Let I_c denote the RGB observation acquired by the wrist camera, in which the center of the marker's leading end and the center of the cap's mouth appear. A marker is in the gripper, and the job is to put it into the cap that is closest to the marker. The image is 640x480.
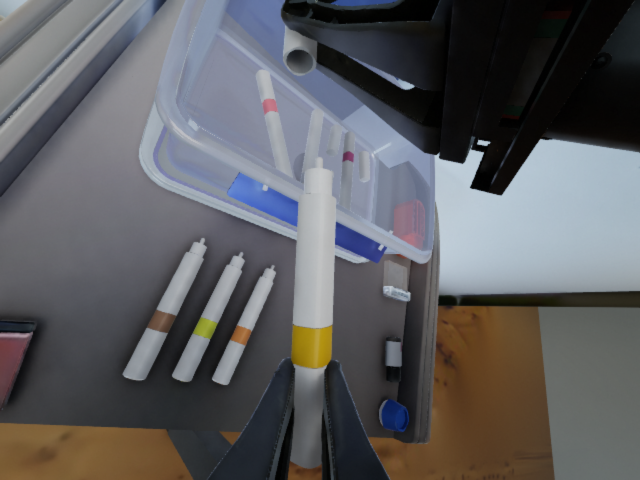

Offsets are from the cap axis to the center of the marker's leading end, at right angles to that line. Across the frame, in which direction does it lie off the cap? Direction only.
right

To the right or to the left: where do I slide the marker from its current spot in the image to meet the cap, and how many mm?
To the left, 9 mm

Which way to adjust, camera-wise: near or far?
Far.

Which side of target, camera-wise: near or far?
Near.

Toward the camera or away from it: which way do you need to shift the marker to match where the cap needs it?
Away

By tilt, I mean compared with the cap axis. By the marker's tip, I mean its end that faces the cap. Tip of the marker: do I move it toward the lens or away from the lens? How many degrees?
Away from the lens, 7°
